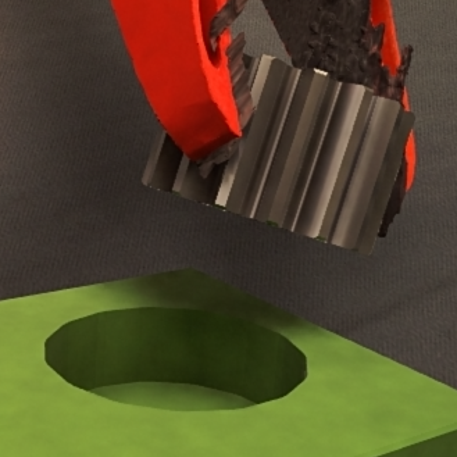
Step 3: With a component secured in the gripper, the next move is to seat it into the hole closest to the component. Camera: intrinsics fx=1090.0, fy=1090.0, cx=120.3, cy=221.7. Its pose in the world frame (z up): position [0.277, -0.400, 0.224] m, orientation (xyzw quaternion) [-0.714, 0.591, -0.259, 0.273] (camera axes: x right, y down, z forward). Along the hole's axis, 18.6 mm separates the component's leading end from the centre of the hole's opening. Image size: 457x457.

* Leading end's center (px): (254, 219)
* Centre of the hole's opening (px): (175, 353)
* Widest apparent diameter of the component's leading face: 240 px
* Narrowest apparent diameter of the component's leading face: 2 px
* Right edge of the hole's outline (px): (308, 365)
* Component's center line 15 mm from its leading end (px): (279, 139)
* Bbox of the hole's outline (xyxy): [44, 307, 307, 411]
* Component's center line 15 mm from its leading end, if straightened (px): (261, 136)
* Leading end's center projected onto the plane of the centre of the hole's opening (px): (245, 317)
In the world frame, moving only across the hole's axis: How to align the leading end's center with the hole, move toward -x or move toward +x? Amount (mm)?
18.0 mm -x
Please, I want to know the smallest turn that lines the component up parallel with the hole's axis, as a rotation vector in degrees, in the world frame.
[-11, -15, 8]
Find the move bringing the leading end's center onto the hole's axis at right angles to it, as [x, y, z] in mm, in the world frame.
[-18.0, 11.4, 9.3]
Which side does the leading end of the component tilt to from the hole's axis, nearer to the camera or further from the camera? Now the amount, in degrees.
15° nearer
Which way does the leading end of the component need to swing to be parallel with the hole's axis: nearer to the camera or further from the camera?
Further
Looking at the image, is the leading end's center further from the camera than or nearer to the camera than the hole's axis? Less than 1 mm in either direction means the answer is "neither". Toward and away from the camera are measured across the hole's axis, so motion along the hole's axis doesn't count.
Further
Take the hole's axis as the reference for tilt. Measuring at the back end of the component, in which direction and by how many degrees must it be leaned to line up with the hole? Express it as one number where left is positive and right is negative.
+13°
